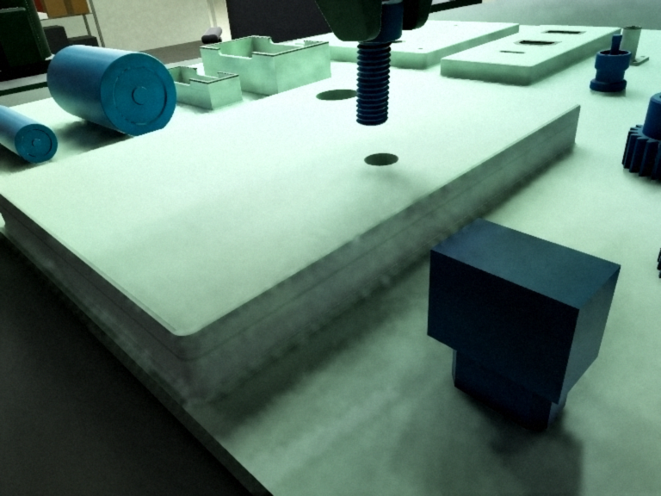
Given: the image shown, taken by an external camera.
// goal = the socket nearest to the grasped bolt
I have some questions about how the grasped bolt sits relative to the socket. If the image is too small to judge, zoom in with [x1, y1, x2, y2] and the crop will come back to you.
[270, 0, 490, 220]
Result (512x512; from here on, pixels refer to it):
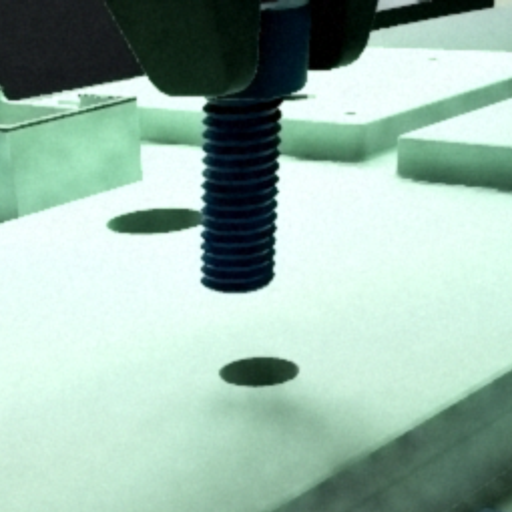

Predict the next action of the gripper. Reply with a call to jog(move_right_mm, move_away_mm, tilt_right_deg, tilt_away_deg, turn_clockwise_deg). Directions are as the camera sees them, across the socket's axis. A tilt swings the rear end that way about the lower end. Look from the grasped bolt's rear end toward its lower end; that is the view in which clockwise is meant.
jog(2.1, -1.2, -3, 3, 0)

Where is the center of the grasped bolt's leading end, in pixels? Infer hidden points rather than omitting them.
[237, 281]

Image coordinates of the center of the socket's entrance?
[258, 370]

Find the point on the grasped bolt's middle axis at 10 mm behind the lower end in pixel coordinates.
[239, 190]

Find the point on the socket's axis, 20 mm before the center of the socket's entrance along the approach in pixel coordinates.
[254, 191]

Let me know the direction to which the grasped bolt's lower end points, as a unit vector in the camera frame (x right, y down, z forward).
[0.02, 0.83, 0.56]

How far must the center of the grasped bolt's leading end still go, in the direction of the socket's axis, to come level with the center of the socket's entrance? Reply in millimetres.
10.0 mm
